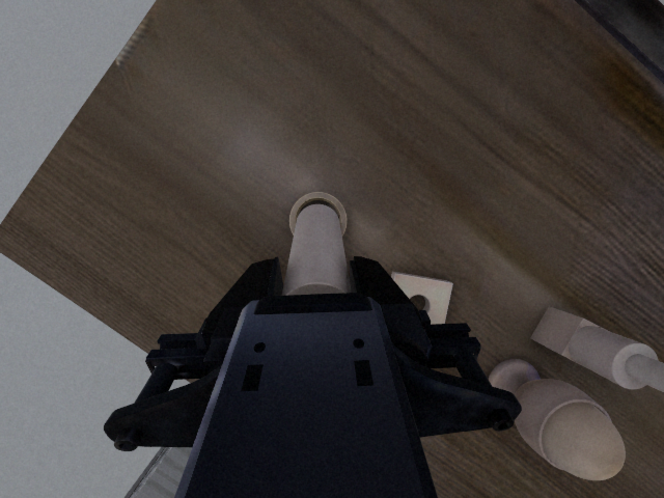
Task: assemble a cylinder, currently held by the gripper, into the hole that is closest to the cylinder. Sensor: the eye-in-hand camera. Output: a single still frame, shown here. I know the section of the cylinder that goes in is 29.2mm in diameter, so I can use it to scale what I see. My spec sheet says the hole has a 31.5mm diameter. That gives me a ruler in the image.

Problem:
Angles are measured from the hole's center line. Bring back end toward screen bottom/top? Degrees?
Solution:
Toward screen top, 22.8°
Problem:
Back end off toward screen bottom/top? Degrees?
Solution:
Toward screen bottom, 22.8°
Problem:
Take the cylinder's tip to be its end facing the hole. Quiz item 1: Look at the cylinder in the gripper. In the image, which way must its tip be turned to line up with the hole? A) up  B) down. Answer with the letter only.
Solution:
B
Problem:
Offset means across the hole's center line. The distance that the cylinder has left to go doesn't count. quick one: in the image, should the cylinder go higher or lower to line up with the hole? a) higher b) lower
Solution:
a
